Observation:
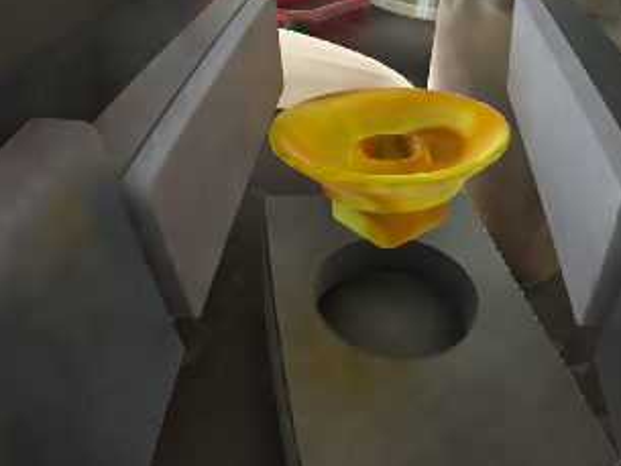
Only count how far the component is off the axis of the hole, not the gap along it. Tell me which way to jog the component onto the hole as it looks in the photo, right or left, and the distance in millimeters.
Right, 3 millimeters
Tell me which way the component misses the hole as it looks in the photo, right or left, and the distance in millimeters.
Left, 3 millimeters
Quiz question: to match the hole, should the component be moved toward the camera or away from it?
Toward it
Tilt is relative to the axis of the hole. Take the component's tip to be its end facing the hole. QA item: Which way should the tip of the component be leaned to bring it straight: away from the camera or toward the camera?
The tip should be leaned 7° away from the camera.
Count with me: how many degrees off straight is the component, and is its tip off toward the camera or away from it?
7 degrees, toward the camera.
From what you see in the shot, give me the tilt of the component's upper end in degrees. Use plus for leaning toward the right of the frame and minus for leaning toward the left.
-9°
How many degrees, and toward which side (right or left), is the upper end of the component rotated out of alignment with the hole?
9° to the left
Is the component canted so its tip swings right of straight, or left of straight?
Right
